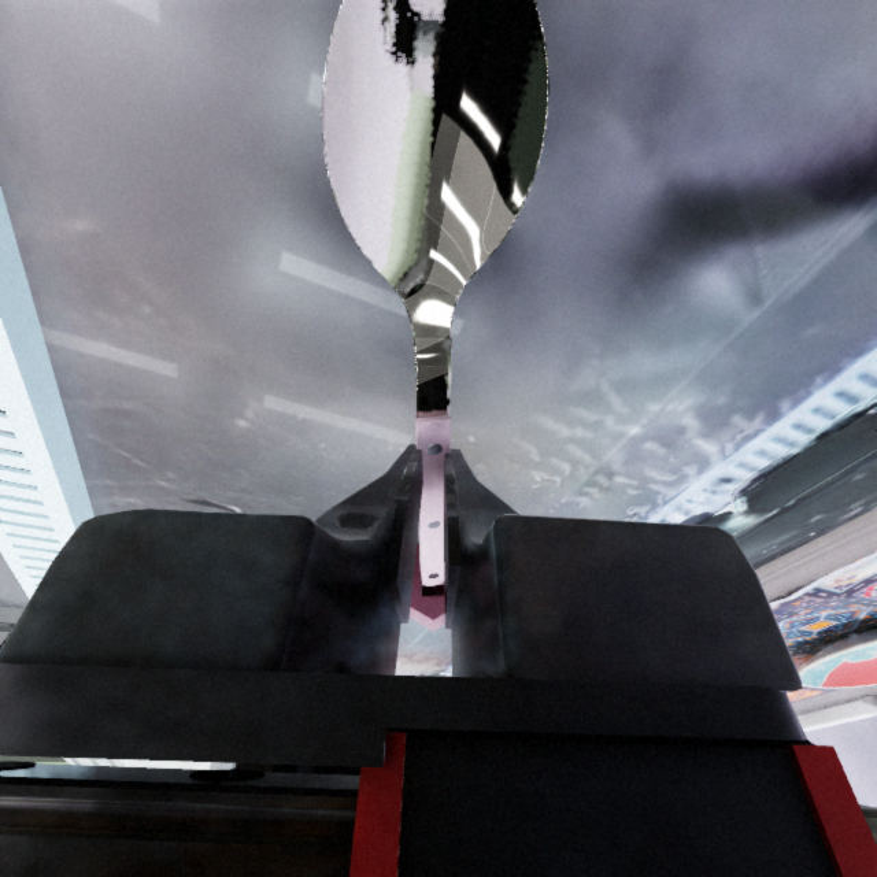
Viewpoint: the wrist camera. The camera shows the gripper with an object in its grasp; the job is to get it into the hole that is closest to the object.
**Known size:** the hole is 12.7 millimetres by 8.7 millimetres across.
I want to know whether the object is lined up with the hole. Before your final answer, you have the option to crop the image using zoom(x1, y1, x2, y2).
zoom(370, 510, 510, 650)
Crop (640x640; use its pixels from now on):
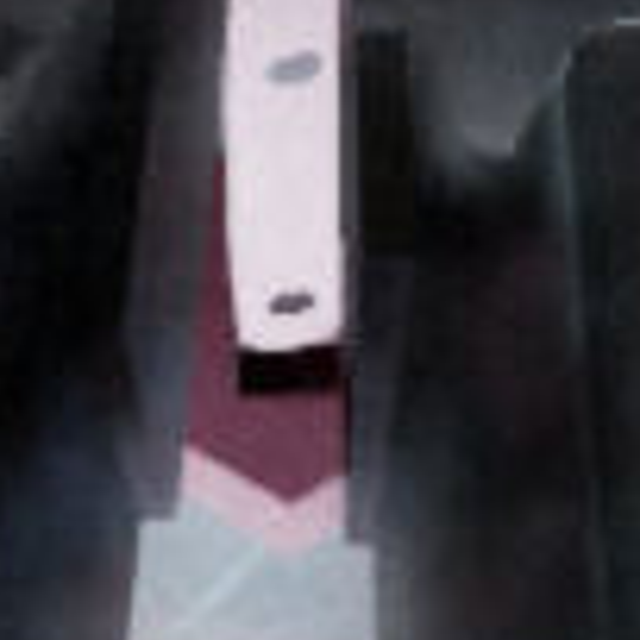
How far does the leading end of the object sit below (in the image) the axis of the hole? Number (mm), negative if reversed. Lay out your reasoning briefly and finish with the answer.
Leading end at [285, 318], hole at [287, 354]
Gap along the axis ≈ 1.3 mm
Pushed straight in, it lands at [285, 321]
Its miss has a component of 33.1 px toward the top of the picture
Scale that way ≈ 8.95 px/mm
Offset = 33.1 / 8.95 = 3.7 mm
Answer: -3.7
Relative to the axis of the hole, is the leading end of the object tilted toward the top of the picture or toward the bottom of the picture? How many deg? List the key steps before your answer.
Leading end at [285, 318]
50 mm back along its center line: [287, 76]
If it were straight, that would be at [281, 178]
The difference has a component of 105.8 px toward the top of the picture
At about 10.27 px/mm, that's 105.8 / 10.27 = 10.3 mm
Its back end leans asin(10.3 / 50) = 12° that way, so its leading end points toward the bottom of the picture
Answer: 12° down
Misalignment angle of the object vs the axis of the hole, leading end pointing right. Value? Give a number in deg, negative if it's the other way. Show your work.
Leading end at [285, 318]
50 mm back along its center line: [287, 76]
If it were straight, that would be at [281, 178]
The difference has a component of 4.4 px right
At about 10.58 px/mm, that's 4.4 / 10.58 = 0.4 mm
Its back end leans asin(0.4 / 50) = 0° that way
Answer: 0
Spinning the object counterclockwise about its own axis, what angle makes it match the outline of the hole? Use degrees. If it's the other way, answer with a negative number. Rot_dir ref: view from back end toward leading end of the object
-7
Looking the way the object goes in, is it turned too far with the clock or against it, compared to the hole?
Against it
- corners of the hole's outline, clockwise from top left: [231, 317], [340, 313], [344, 392], [232, 396]
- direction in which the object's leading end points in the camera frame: [-0.01, 0.71, 0.70]
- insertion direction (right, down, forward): [-0.01, 0.56, 0.83]
